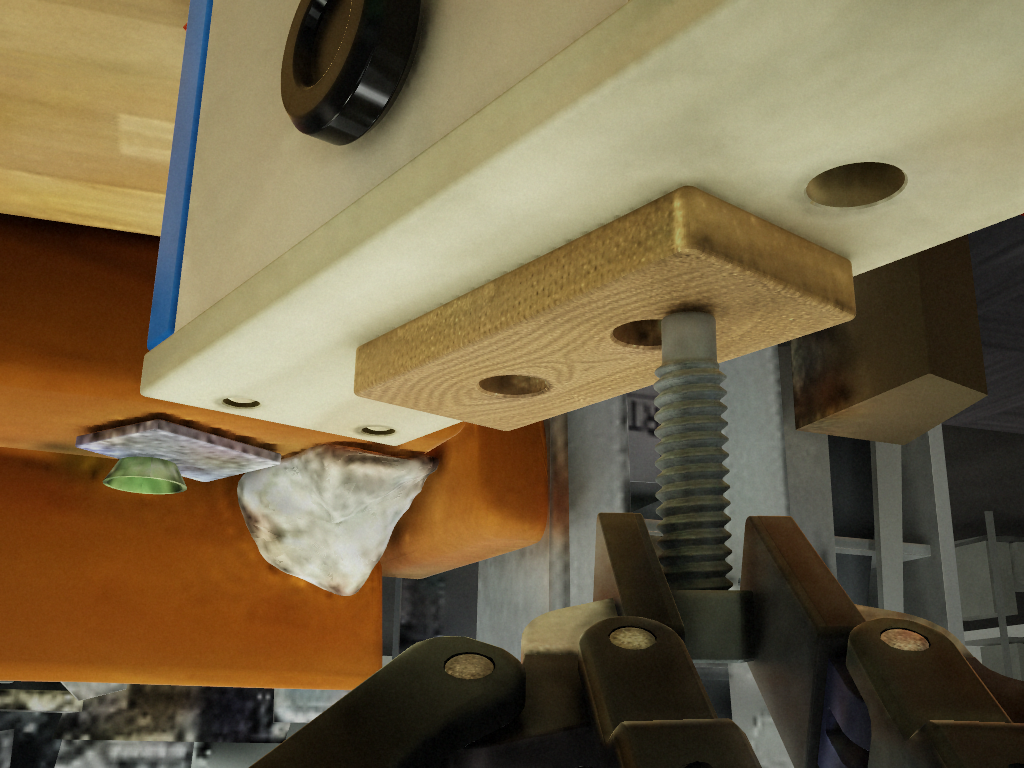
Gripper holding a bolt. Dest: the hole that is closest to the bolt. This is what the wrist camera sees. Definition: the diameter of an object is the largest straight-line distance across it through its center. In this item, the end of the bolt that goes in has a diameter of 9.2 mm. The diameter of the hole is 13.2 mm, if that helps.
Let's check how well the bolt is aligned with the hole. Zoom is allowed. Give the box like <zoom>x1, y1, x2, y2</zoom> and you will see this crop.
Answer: <zoom>500, 260, 800, 560</zoom>
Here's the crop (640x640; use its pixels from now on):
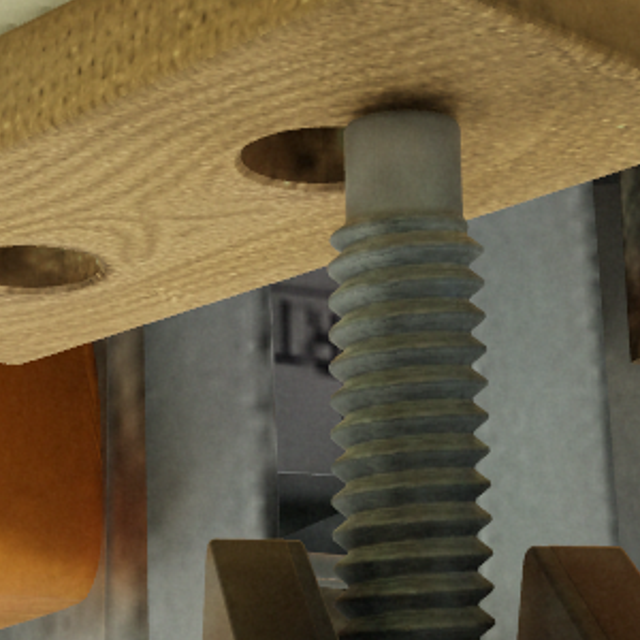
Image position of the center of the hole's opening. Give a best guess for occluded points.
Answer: (325, 159)
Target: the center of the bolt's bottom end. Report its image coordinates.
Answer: (401, 122)
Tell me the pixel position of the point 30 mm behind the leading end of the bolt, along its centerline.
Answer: (411, 531)
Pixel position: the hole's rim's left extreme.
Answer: (240, 163)
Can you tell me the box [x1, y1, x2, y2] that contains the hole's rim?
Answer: [240, 128, 411, 189]
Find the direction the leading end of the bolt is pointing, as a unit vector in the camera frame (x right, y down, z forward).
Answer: [0.01, -0.98, 0.19]
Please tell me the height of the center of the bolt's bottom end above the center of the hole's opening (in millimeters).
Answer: 0.7 mm
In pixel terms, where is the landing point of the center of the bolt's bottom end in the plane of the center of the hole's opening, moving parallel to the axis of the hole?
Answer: (401, 112)
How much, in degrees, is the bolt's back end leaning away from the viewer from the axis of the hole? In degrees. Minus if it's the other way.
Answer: 7
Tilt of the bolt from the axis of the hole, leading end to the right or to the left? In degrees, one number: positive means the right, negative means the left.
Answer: 1
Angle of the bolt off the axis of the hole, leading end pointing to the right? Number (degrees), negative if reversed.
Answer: 1
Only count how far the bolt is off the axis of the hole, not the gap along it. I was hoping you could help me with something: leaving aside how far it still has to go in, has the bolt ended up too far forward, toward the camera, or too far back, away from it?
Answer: forward
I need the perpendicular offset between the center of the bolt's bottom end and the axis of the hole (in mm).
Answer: 10.8 mm
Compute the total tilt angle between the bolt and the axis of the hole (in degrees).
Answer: 7°
